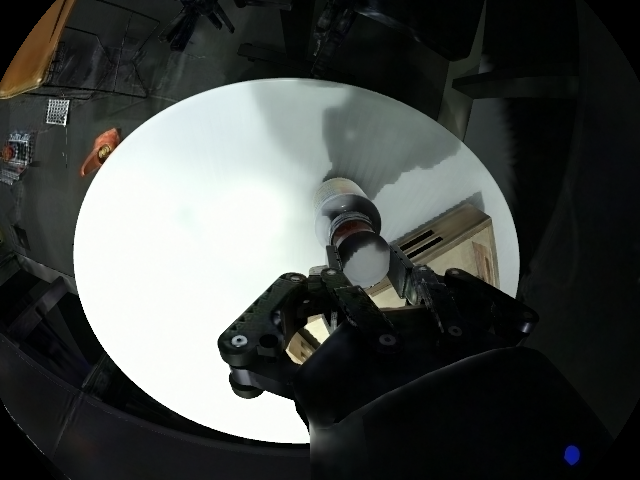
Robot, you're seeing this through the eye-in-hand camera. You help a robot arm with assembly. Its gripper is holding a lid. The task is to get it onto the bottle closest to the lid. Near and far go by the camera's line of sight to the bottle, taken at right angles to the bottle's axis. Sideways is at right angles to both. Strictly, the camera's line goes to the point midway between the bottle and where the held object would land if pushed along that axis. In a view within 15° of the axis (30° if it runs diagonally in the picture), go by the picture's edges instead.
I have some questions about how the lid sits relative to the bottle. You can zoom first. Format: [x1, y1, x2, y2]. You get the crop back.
[310, 200, 410, 300]
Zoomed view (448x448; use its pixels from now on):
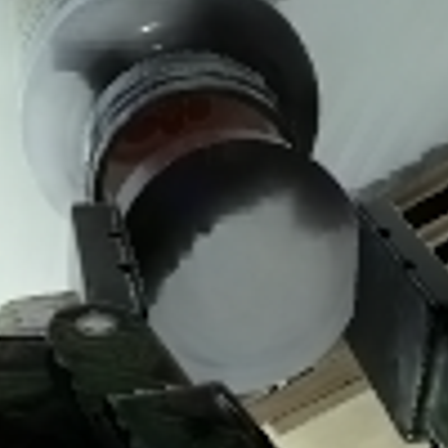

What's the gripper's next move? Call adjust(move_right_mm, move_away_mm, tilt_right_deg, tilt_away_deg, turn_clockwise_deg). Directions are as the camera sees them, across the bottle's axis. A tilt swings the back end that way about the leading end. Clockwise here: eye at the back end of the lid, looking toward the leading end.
adjust(0.2, -7.8, -7, 16, 0)

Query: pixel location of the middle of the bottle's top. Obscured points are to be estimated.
[199, 185]

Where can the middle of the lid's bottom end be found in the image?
[225, 253]

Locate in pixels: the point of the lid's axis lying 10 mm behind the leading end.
[239, 268]

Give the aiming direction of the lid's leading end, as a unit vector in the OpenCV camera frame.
[-0.05, -0.15, 0.99]

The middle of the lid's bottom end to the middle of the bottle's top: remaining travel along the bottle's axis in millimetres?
9.6 mm

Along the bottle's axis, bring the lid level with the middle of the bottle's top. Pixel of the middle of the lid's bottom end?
[213, 224]

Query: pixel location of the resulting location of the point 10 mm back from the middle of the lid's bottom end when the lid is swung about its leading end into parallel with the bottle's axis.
[238, 286]

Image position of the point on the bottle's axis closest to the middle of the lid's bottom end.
[210, 213]
